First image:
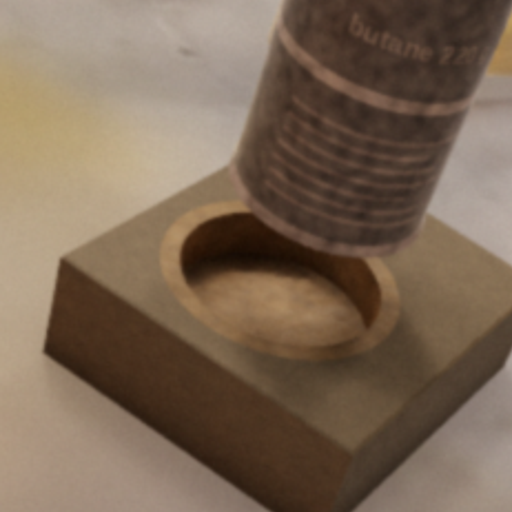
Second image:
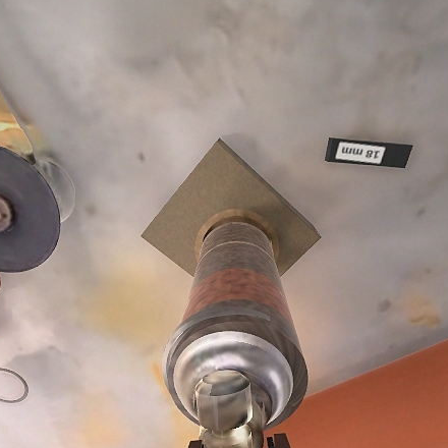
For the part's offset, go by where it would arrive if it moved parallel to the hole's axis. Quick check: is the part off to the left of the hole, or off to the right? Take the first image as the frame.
It's off to the right.

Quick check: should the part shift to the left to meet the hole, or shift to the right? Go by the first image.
It should shift to the left.

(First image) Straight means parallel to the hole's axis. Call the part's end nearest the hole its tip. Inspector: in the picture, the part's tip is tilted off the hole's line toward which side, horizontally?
Left

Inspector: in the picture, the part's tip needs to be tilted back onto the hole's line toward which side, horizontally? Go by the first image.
Right

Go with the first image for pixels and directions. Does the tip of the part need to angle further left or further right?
Further right

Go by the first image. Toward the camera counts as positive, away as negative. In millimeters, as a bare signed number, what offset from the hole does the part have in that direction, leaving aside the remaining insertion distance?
-2.3
